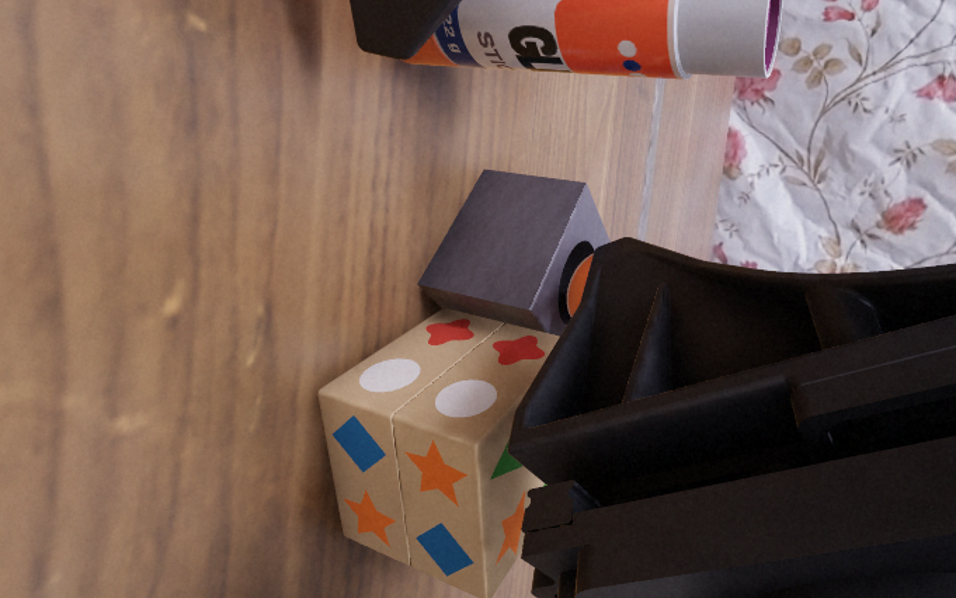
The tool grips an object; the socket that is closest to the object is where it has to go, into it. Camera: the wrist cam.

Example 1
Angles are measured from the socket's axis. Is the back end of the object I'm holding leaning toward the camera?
Yes.
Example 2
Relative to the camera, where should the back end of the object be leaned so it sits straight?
Away from the camera
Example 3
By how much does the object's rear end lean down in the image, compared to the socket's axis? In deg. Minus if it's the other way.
7.9
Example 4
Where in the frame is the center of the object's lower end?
(600, 290)
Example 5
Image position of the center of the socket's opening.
(578, 283)
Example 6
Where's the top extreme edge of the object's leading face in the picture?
(612, 250)
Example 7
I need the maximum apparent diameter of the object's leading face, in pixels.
84 px
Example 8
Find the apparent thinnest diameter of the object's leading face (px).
62 px
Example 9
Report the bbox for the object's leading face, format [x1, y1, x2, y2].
[566, 250, 631, 330]
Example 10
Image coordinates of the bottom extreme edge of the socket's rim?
(569, 326)
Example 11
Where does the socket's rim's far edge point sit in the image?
(594, 286)
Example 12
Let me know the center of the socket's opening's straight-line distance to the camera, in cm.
18.3 cm
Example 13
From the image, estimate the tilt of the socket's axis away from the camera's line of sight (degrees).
66.7°
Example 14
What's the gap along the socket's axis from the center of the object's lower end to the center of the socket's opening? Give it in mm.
8.3 mm
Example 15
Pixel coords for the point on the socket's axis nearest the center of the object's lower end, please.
(601, 287)
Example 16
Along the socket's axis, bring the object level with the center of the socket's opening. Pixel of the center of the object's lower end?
(578, 285)
